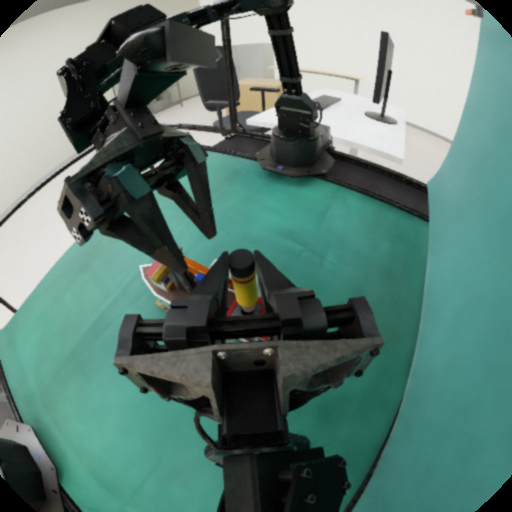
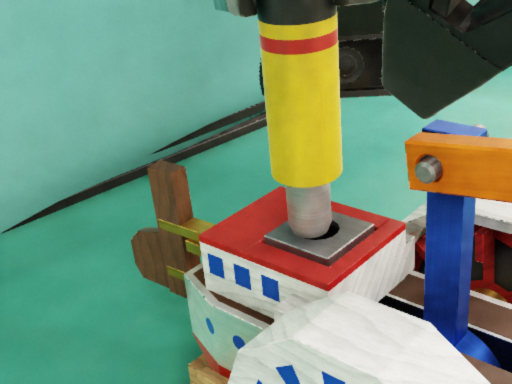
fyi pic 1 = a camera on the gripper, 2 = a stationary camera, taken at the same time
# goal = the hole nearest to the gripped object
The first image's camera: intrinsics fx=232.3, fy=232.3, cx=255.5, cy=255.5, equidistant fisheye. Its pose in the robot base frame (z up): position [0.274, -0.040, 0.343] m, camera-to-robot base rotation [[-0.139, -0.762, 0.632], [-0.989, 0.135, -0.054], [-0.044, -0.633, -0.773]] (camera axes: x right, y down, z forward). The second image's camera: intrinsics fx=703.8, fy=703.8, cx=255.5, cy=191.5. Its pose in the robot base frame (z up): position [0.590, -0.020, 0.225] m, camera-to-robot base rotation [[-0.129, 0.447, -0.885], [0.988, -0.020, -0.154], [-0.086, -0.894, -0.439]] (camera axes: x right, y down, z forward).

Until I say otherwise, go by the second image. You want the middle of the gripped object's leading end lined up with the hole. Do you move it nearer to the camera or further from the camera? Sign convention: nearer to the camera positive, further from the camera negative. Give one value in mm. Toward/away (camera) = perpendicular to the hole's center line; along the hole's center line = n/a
-2
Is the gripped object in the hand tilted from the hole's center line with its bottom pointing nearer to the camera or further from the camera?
further
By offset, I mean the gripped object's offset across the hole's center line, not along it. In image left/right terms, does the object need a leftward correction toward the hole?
No
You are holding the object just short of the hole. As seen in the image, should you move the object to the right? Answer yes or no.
Yes
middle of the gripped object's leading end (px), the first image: (248, 307)
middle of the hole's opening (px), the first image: (247, 310)
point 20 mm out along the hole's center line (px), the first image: (245, 302)
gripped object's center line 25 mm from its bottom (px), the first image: (246, 295)
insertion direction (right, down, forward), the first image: [0.04, 0.63, 0.77]
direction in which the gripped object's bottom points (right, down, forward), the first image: [0.05, 0.67, 0.74]
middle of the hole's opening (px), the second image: (316, 228)
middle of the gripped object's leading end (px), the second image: (310, 228)
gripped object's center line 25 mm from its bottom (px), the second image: (306, 159)
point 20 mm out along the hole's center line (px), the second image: (313, 173)
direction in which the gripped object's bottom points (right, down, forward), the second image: [0.09, 0.87, 0.48]
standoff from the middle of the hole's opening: 1 mm
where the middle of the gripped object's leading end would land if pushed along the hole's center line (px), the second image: (310, 232)
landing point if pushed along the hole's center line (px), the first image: (248, 308)
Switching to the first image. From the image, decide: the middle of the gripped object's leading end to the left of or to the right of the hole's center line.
right
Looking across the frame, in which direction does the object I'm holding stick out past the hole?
To the right.
